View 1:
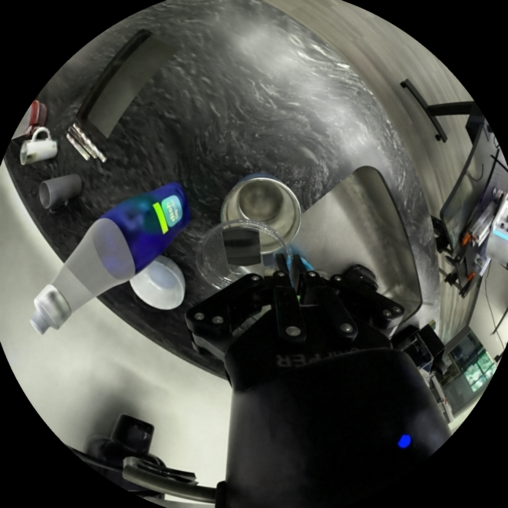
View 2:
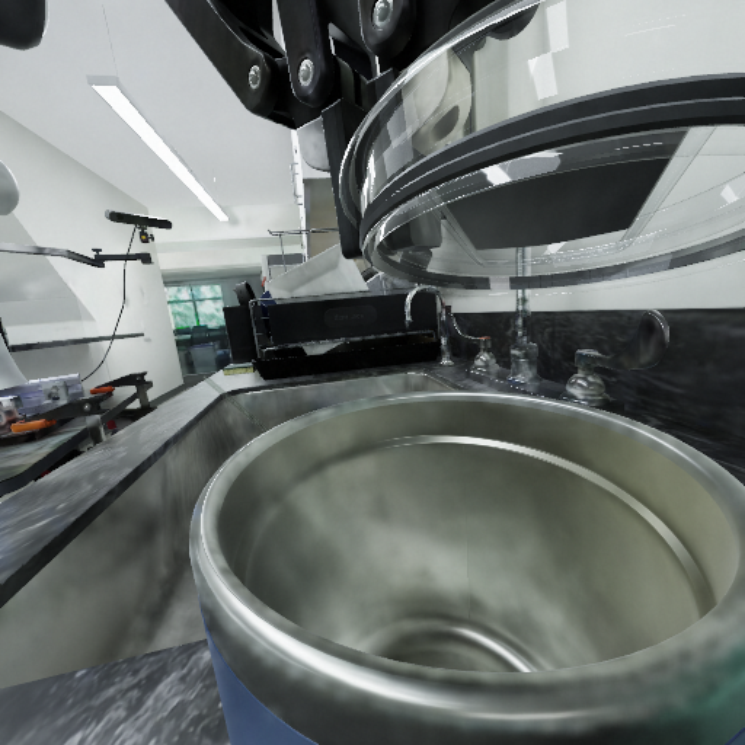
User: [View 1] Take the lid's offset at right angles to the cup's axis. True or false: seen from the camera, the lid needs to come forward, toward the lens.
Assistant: True
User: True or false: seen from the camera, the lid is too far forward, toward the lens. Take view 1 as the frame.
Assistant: False
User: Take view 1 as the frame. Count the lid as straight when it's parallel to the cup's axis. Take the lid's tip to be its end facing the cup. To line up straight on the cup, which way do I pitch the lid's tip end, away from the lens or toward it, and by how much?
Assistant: Away from the lens, 10°
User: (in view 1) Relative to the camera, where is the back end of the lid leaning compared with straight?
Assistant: Away from the camera
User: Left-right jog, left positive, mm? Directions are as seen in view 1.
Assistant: -15.7 mm
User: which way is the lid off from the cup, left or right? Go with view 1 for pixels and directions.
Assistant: left
